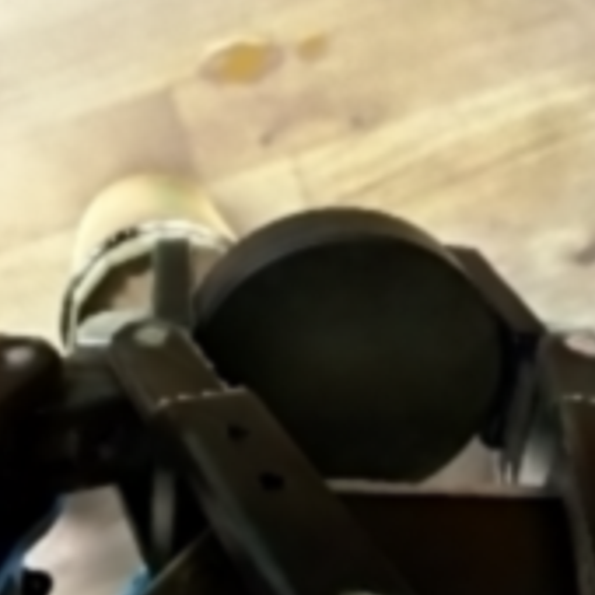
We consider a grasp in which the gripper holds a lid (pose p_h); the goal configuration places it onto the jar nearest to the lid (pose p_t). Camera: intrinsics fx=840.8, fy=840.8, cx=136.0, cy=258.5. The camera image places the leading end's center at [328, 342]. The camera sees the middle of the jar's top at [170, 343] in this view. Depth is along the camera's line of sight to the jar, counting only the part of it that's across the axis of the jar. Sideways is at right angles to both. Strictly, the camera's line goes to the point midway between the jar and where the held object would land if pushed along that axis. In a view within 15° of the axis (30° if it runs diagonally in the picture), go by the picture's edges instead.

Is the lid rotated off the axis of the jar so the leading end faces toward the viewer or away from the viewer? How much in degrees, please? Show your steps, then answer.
If it were straight, the lid would be seen about 24° from end-on
It's seen about 30° from end-on
Its rear end leans 30 - 24 = 6° away from the viewer, so its leading end points toward the viewer
=> toward, 6 degrees
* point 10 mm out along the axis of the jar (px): [173, 360]
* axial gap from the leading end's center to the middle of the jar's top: 29.2 mm
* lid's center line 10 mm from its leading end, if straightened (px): [343, 363]
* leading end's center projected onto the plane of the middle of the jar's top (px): [294, 295]
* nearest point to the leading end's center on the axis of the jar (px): [180, 398]
